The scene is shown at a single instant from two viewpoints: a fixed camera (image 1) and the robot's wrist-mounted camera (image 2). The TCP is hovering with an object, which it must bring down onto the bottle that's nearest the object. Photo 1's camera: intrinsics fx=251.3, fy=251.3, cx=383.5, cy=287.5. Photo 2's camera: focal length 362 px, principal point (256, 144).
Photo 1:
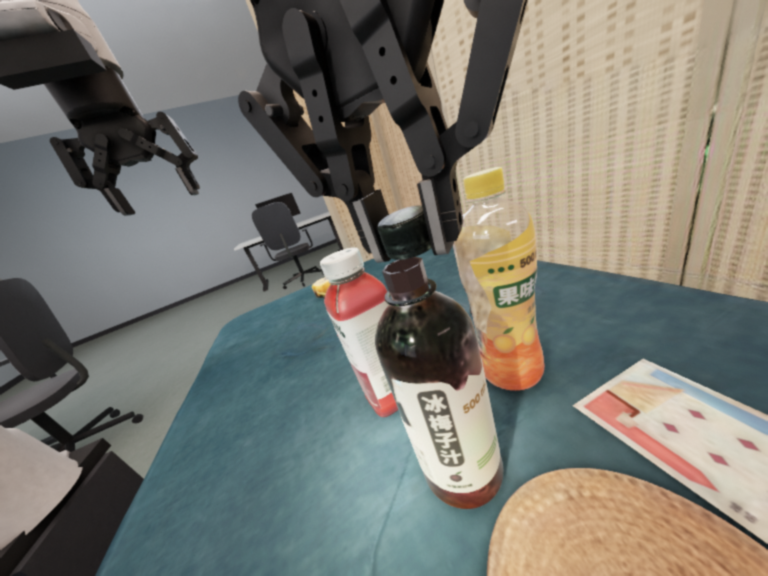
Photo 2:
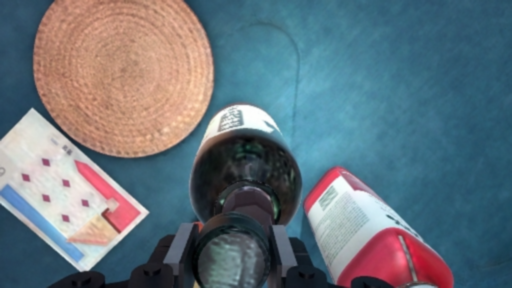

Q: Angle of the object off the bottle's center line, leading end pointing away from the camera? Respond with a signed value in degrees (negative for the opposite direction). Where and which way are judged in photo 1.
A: 6

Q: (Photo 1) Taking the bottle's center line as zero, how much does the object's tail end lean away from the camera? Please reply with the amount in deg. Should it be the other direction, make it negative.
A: -6

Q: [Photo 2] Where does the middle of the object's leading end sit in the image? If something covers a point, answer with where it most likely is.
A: (232, 245)

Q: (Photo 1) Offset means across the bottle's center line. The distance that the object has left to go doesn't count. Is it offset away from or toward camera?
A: Away

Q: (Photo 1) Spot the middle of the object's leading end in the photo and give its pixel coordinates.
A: (412, 246)

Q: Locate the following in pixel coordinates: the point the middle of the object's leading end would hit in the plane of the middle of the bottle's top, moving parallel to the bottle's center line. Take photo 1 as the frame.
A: (415, 260)

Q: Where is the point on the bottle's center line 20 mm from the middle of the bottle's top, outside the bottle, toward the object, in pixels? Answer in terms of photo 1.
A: (392, 231)

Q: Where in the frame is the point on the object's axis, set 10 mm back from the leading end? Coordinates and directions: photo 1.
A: (406, 230)

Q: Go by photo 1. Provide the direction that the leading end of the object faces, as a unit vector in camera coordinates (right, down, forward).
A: [0.34, 0.81, 0.48]

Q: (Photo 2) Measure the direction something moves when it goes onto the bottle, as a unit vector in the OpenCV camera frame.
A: [-0.05, -0.22, 0.97]

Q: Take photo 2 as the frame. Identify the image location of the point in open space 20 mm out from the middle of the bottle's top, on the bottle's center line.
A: (251, 251)

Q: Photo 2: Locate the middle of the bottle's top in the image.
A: (249, 227)

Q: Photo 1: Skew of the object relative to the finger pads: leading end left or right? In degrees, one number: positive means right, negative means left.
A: 1

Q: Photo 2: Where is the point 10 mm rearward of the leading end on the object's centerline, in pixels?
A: (231, 255)

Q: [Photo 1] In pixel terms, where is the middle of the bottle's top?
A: (402, 264)

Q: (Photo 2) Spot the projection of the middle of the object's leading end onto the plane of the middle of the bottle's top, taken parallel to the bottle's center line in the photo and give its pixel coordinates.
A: (232, 236)

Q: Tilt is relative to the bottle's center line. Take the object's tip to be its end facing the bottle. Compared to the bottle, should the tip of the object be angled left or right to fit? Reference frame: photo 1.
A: Left.

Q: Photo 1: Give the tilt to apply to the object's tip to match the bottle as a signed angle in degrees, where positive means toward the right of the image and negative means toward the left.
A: -3°

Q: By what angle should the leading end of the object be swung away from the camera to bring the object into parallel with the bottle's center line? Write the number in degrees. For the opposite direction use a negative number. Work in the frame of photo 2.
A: -7

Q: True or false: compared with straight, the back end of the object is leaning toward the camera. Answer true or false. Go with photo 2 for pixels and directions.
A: true
